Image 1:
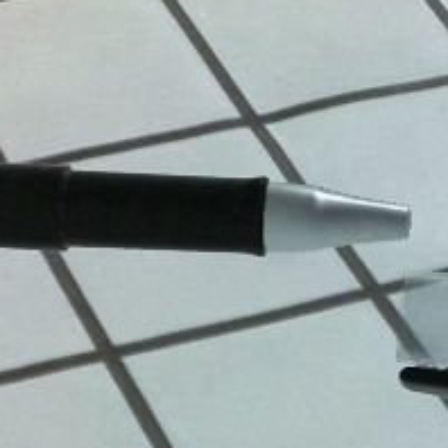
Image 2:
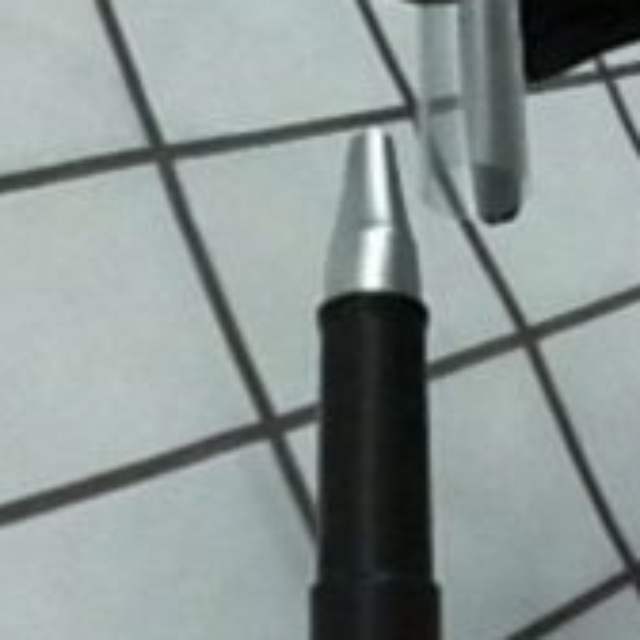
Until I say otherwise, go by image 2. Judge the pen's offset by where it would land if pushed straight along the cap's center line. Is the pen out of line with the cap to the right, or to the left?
left
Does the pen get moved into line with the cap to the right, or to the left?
right
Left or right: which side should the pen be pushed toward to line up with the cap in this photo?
right
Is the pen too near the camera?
Yes
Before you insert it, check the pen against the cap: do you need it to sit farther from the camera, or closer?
Farther
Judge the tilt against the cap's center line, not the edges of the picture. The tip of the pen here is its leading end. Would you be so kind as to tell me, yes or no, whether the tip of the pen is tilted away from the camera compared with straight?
No
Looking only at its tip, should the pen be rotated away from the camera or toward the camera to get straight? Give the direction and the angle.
Away from the camera, 3°
